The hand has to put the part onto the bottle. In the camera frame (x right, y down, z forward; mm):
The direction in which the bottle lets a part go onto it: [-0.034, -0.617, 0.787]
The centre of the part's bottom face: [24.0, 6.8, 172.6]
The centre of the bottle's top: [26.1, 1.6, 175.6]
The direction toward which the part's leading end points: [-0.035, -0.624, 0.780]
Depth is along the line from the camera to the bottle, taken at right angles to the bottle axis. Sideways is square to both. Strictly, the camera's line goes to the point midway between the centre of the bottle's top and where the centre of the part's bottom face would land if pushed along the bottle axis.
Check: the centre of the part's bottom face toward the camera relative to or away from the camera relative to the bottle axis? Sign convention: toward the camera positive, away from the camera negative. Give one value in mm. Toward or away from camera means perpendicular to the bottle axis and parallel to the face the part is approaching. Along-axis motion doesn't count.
-2

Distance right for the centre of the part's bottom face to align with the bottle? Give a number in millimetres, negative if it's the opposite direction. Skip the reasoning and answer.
3

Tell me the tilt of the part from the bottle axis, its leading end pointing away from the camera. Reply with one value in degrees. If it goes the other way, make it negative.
-1
